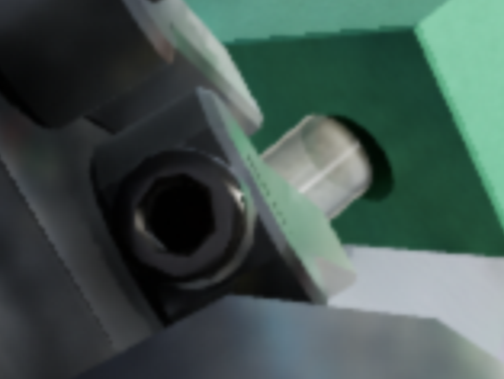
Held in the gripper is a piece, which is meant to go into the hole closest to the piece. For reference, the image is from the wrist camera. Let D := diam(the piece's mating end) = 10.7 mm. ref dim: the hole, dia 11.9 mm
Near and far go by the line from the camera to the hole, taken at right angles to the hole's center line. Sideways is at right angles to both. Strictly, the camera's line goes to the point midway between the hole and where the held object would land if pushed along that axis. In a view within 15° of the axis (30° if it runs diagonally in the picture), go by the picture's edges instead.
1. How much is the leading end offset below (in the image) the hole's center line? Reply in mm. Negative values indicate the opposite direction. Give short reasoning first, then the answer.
Leading end at (335, 153), hole at (354, 158)
Gap along the axis ≈ 2.9 mm
Pushed straight in, it lands at (352, 140)
Its miss has a component of 15.2 px up in the image
Scale that way ≈ 8.56 px/mm
Offset = 15.2 / 8.56 = 1.8 mm
So: -1.8
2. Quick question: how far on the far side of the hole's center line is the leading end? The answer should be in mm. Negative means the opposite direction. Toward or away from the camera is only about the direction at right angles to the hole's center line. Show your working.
Leading end at (335, 153), hole at (354, 158)
Gap along the axis ≈ 2.9 mm
Pushed straight in, it lands at (352, 140)
Its miss has a component of 9.8 px toward the camera
Scale that way ≈ 4.63 px/mm
Offset = 9.8 / 4.63 = 2.1 mm
So: -2.1
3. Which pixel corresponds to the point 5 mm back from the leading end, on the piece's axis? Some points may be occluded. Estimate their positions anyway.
(307, 177)
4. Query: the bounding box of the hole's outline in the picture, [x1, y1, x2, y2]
[316, 114, 393, 201]
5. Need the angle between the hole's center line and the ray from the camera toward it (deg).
58°
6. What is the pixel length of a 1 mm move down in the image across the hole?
8.5
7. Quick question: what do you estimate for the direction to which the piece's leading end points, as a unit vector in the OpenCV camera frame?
[0.69, -0.57, 0.45]
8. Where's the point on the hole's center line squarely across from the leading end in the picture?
(338, 171)
